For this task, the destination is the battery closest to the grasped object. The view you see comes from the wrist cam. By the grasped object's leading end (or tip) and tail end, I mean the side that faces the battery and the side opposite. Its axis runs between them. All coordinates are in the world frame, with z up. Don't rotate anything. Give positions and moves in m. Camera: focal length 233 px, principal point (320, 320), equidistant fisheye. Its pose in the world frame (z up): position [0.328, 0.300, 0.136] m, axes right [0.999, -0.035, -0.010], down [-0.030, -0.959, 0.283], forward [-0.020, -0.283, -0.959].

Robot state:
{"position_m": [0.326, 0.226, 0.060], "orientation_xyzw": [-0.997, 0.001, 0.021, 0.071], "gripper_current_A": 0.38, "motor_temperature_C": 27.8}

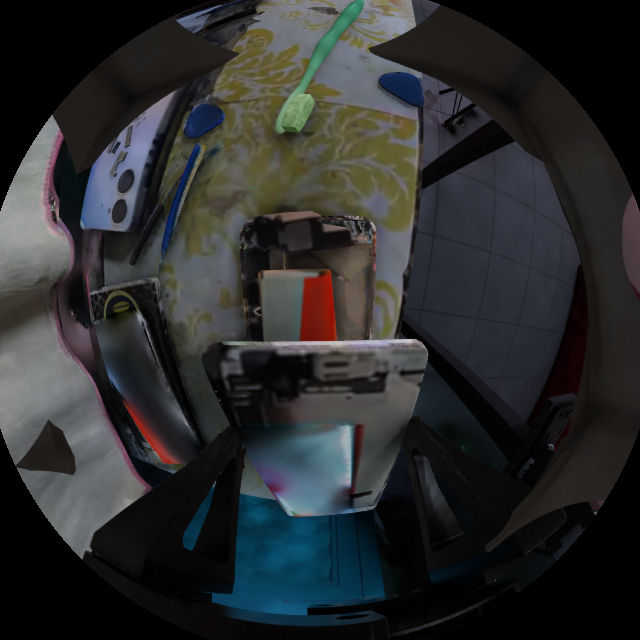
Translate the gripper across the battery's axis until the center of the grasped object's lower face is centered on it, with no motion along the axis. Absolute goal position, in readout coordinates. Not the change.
[0.317, 0.260, 0.060]
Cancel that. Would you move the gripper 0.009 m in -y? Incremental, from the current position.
[0.000, -0.009, 0.000]
